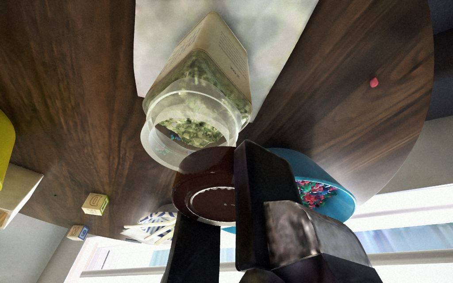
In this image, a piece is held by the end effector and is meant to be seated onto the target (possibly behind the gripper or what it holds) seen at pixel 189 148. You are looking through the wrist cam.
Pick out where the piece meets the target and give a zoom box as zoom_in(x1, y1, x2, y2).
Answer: zoom_in(70, 23, 330, 283)
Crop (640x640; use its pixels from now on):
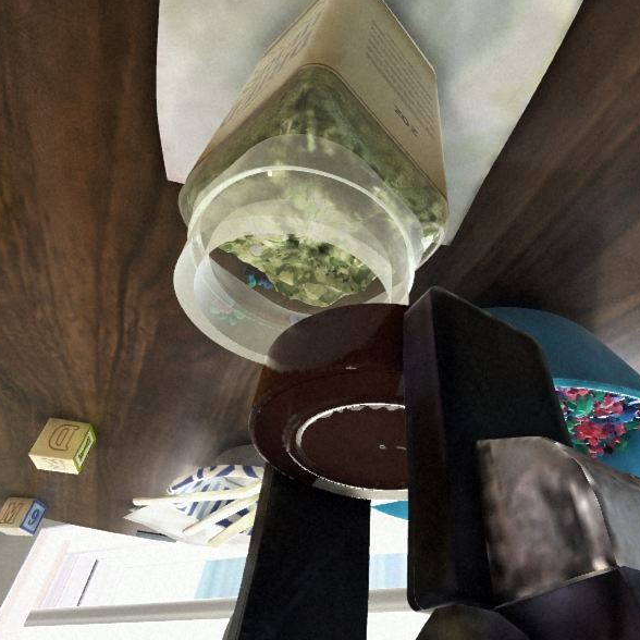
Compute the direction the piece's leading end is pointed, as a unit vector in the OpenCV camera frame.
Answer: [0.04, -0.69, 0.73]
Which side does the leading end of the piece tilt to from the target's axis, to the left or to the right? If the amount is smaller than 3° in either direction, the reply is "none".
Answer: none
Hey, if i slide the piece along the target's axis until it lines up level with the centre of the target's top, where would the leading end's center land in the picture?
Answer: [386, 370]
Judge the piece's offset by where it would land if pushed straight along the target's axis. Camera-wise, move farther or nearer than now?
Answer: Nearer
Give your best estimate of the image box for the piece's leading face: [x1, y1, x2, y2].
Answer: [263, 301, 507, 445]
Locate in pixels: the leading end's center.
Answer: [385, 386]
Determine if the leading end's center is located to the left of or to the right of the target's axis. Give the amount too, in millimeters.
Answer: right, 17.6 mm
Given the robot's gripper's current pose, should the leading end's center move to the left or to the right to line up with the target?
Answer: left
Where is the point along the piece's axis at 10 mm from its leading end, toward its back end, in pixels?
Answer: [382, 435]
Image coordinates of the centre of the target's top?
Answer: [293, 308]
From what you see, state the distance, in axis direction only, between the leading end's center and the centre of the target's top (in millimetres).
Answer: 3.5 mm
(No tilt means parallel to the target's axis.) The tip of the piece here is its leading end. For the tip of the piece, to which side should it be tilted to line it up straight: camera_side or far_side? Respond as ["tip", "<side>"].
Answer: ["tip", "camera_side"]
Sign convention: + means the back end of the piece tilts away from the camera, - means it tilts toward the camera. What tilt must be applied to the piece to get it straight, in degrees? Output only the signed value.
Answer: +3
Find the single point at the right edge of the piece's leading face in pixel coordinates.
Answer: [502, 400]
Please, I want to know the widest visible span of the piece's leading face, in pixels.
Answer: 245 px
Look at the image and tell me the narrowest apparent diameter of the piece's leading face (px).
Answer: 143 px
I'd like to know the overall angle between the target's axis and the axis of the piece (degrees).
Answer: 3°
